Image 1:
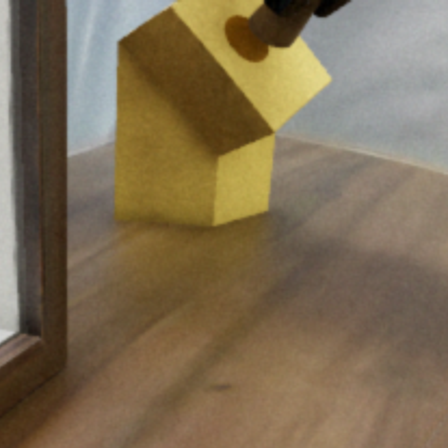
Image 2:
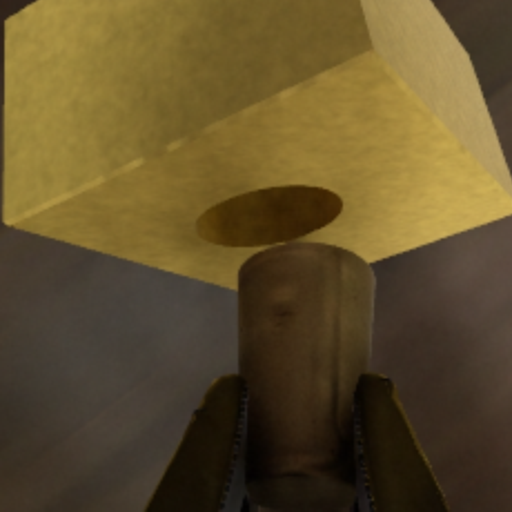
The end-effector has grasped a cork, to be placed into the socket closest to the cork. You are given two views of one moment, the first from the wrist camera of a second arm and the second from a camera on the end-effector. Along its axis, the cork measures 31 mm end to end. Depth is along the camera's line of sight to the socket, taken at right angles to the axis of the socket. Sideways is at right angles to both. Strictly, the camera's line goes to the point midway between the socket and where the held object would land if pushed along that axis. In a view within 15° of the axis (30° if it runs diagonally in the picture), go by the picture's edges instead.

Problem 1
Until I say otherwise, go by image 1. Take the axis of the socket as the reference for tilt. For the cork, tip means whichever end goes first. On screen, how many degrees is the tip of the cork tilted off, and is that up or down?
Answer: 18°, down

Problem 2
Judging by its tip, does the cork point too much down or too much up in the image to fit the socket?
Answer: down

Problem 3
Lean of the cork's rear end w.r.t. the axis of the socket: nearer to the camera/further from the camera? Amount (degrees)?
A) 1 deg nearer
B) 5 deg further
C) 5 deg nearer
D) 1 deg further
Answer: C

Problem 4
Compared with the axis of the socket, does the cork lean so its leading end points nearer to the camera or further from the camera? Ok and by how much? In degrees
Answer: Further, 5 deg

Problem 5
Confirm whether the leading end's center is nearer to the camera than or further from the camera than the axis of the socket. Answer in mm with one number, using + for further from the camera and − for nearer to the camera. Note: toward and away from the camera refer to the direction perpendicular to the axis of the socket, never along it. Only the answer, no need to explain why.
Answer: +4

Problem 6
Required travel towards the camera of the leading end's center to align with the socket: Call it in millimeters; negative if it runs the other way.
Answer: +4
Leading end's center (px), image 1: (271, 30)
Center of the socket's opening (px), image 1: (246, 38)
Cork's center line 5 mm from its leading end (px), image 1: (276, 23)
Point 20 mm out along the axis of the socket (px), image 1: (280, 21)
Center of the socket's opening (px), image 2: (269, 218)
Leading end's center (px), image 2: (306, 279)
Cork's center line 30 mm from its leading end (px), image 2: (301, 488)
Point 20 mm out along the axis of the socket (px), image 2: (291, 344)
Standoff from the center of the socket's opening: 11 mm
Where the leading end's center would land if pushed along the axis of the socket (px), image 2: (294, 214)
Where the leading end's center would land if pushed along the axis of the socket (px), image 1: (253, 39)
